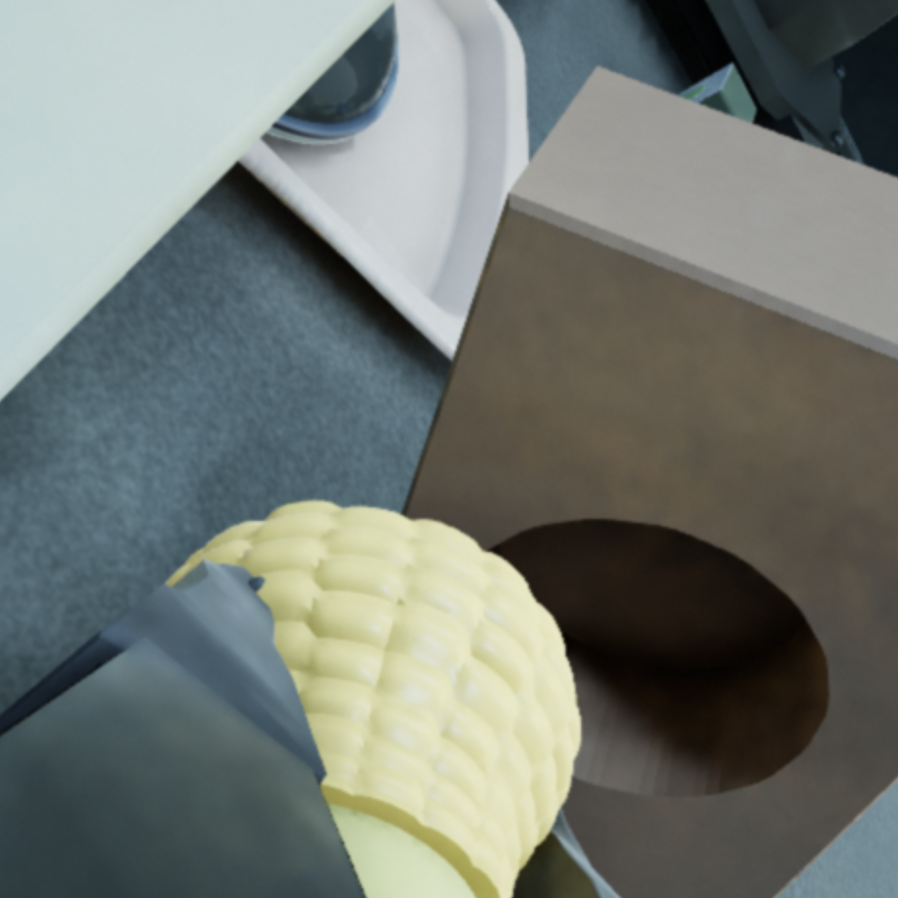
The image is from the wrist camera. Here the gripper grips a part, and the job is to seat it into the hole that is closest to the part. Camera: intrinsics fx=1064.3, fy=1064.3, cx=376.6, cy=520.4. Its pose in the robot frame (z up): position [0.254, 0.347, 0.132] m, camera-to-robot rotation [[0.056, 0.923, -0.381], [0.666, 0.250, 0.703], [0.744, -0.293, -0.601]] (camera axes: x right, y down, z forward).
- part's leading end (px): (360, 668)
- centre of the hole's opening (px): (624, 670)
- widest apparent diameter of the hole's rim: 392 px
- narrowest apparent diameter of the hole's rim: 265 px
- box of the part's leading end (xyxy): [158, 497, 566, 807]
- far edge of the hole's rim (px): (571, 776)
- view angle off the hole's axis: 46°
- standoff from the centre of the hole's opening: 21.0 mm
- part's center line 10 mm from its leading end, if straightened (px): (317, 749)
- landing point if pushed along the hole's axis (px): (431, 532)
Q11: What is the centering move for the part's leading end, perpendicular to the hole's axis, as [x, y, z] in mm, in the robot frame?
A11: [14.3, 19.3, 10.1]
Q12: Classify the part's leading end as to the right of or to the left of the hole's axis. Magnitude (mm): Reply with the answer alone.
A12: left, 24.5 mm
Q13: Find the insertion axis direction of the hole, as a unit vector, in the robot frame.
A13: [-0.80, 0.59, 0.00]
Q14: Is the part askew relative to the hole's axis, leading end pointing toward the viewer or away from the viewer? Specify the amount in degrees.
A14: away, 7°
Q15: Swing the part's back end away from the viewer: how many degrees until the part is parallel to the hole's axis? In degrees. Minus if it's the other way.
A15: 7
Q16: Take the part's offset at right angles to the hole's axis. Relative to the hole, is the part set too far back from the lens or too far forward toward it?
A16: Too far forward toward the lens, 8.9 mm.
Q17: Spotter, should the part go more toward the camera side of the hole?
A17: No
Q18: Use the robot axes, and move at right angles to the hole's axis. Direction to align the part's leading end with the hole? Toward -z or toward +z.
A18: +z
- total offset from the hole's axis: 26.1 mm
